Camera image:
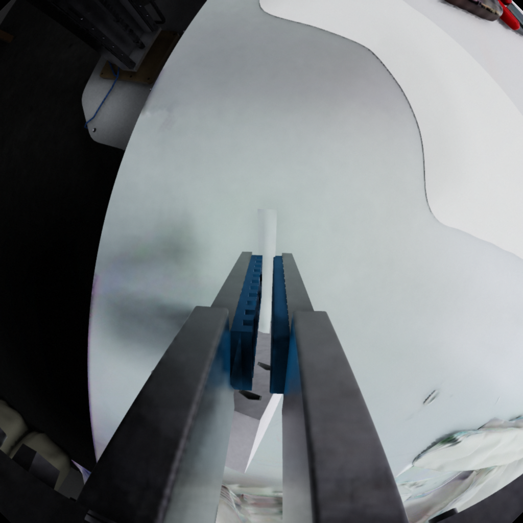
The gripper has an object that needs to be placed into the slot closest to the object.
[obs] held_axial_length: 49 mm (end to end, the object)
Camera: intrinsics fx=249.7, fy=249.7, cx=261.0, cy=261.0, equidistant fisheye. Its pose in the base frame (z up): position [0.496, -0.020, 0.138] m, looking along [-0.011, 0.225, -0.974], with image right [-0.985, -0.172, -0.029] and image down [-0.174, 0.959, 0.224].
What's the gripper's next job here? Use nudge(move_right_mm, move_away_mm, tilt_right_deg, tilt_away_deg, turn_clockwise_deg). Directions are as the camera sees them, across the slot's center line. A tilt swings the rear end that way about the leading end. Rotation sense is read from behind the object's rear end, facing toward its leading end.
nudge(4.4, -1.6, 8, 7, 0)
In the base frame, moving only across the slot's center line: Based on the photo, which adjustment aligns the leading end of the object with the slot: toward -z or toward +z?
+z
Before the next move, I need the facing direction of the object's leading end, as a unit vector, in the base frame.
[-0.15, 0.98, -0.11]
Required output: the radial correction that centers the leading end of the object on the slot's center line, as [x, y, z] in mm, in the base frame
[-4.2, 0.0, 2.0]
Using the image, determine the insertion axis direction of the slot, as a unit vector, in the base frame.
[0.00, 1.00, 0.00]
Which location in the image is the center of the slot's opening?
(266, 367)
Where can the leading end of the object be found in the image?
(263, 331)
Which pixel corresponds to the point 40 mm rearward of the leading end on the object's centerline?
(265, 233)
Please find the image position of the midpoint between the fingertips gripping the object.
(266, 275)
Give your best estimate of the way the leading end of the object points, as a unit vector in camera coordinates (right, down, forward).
[-0.02, 0.94, 0.33]
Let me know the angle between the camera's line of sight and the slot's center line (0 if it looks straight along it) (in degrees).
53 degrees
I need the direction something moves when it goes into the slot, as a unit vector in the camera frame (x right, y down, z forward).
[-0.17, 0.96, 0.23]
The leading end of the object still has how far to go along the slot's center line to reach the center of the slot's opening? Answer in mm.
16.0 mm
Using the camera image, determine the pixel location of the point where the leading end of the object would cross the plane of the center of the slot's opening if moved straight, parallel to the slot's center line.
(257, 363)
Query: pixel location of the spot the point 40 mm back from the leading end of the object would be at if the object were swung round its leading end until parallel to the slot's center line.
(283, 233)
